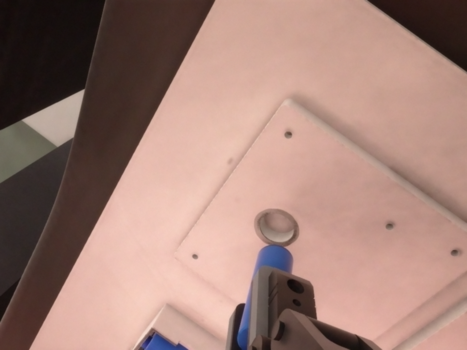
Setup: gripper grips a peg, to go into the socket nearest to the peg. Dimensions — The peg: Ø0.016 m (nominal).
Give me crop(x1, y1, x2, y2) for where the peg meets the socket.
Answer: crop(240, 190, 340, 290)
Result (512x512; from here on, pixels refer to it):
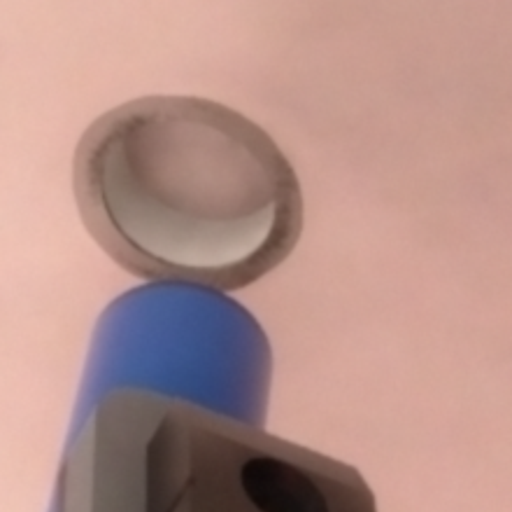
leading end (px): (180, 355)
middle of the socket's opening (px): (187, 197)
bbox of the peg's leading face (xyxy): [89, 277, 273, 431]
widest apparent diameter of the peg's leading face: 186 px
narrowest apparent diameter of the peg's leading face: 152 px
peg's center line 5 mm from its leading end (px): (174, 390)
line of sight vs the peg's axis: 35.8 deg
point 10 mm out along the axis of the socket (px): (164, 256)
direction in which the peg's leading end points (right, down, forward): [0.19, -0.42, 0.89]
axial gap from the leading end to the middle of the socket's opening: 23.7 mm
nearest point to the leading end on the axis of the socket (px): (129, 346)
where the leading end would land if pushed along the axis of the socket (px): (234, 204)

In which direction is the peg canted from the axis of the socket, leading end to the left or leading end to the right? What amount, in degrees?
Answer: left, 5.2 deg

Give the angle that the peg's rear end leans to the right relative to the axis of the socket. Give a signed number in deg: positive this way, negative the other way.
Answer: +5.2

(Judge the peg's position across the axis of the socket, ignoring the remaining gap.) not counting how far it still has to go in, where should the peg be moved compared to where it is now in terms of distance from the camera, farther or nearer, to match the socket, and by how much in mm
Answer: farther, 1.1 mm

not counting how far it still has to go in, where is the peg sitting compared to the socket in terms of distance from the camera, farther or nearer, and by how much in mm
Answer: nearer, 1.1 mm

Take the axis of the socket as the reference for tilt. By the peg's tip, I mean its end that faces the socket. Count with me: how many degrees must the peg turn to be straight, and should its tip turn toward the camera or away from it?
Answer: 3.8 degrees, toward the camera.

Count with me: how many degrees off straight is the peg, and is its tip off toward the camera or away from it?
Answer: 3.8 degrees, away from the camera.
